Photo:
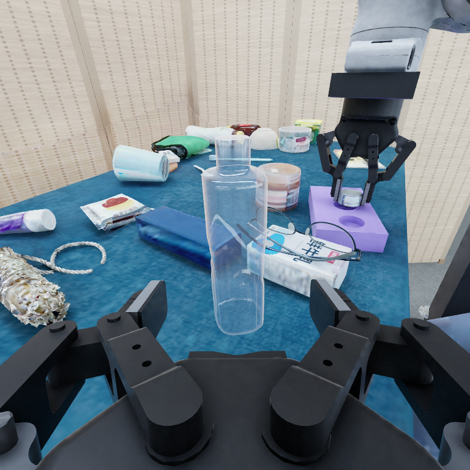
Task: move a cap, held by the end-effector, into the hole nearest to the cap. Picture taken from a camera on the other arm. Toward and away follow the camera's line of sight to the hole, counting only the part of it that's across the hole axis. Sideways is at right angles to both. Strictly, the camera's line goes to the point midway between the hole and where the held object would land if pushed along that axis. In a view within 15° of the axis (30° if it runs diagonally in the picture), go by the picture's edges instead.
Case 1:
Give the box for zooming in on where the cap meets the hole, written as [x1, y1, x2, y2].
[290, 160, 390, 260]
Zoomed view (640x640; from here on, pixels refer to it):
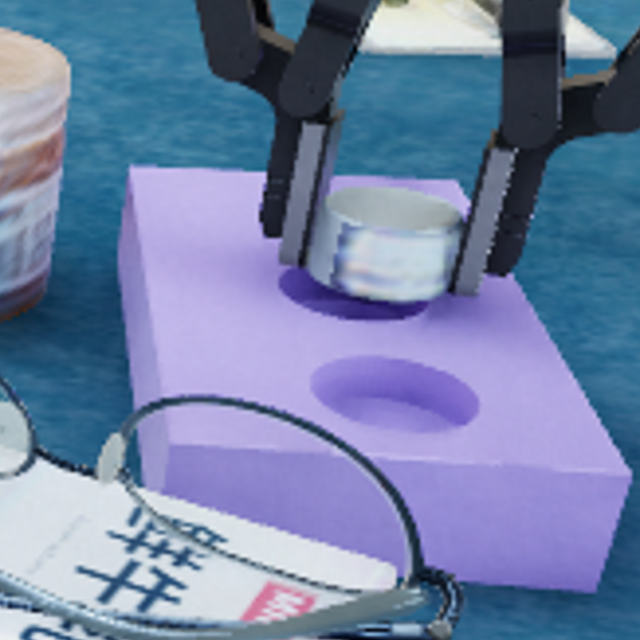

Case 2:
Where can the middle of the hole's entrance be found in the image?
(353, 290)

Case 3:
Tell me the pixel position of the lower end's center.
(378, 275)

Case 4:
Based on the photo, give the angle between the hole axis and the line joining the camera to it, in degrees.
67°

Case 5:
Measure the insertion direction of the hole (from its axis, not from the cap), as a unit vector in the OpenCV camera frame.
[0.02, 0.86, 0.51]

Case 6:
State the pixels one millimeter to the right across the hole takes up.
4.2

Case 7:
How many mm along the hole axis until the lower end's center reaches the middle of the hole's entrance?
4 mm

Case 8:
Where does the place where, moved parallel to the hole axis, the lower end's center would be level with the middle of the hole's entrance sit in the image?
(375, 288)

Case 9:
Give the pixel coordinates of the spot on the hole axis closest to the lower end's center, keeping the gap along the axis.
(355, 277)

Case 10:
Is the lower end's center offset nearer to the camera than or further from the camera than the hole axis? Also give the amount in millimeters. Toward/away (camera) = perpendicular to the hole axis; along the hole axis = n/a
Unclear from this view: somewhere between 4 mm nearer and 7 mm further. A closer look or another angle would help.
